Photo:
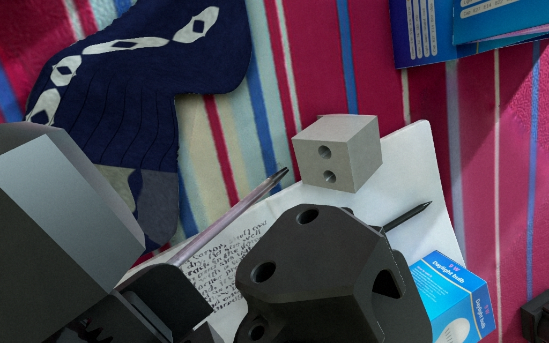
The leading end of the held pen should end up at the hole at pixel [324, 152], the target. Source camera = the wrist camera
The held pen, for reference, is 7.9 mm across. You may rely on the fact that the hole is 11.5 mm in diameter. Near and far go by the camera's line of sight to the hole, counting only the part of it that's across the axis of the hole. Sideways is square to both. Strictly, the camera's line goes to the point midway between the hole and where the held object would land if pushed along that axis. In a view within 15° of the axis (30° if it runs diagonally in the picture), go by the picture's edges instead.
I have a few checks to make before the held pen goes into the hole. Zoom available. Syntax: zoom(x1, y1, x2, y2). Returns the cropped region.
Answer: zoom(260, 120, 360, 220)
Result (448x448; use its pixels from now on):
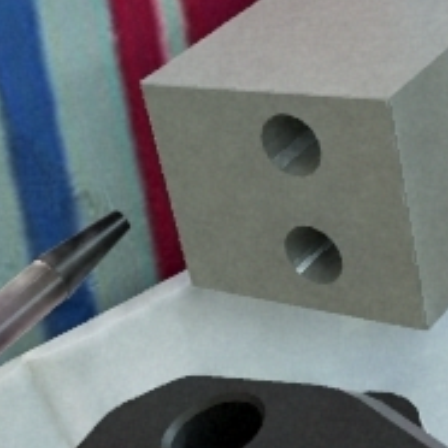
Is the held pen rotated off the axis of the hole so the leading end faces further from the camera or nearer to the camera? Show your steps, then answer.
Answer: If it were straight, the held pen would be seen about 51° from end-on
It's seen about 62° from end-on
Its rear end leans 62 - 51 = 11° further from the camera, so its leading end points nearer to the camera
=> nearer
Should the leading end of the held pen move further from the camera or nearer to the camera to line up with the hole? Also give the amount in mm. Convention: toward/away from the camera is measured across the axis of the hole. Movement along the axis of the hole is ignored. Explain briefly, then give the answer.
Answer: Leading end at (125, 216), hole at (290, 145)
Gap along the axis ≈ 26.9 mm
Pushed straight in, it lands at (221, 142)
Its miss has a component of 51.6 px further from the camera
Scale that way ≈ 4.26 px/mm
Offset = 51.6 / 4.26 = 12.1 mm
=> 12.1 mm nearer
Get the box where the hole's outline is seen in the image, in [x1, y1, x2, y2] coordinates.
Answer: [261, 113, 320, 177]
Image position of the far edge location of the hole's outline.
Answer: (270, 161)
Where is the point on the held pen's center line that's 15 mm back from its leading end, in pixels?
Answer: (59, 271)
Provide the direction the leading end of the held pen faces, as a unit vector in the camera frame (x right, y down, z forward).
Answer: [0.70, -0.57, 0.42]
